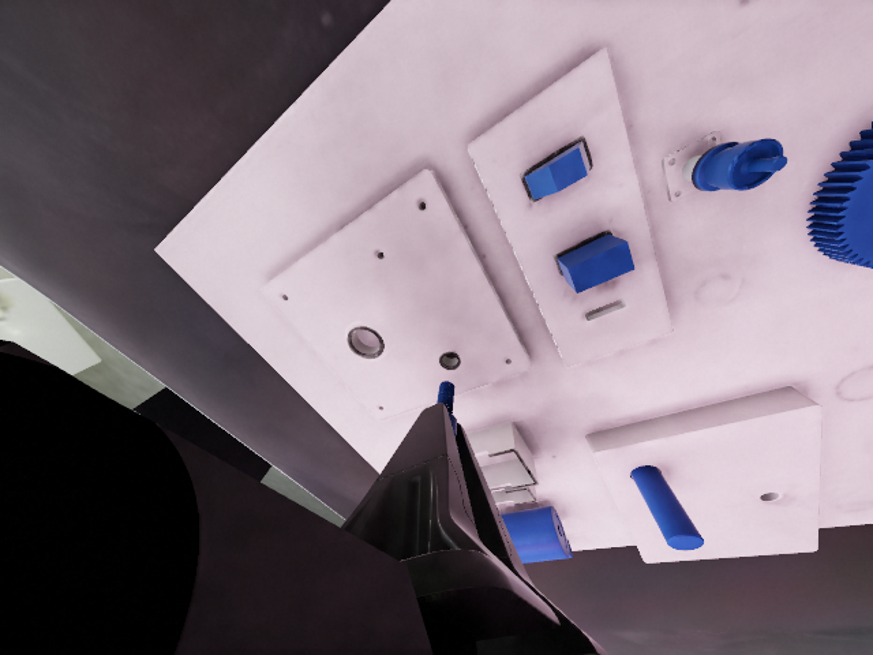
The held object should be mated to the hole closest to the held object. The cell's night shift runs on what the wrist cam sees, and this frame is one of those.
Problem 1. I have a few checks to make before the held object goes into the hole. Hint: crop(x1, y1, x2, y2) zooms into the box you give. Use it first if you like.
crop(370, 310, 510, 450)
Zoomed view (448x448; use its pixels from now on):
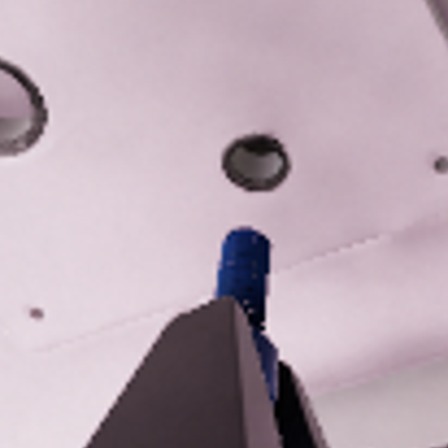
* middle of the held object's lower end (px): (247, 243)
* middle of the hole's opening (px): (255, 163)
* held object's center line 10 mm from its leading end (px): (241, 292)
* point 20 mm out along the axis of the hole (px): (244, 238)
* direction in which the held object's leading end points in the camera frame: [0.12, -0.58, 0.81]
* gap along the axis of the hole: 17 mm

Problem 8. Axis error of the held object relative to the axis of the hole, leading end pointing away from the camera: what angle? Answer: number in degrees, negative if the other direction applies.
-7

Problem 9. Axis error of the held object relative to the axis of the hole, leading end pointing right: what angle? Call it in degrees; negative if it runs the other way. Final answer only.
-1

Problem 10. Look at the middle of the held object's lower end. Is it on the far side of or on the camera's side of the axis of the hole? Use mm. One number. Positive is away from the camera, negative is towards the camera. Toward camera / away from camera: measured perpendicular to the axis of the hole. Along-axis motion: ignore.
4
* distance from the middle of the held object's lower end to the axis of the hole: 4 mm
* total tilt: 7 degrees
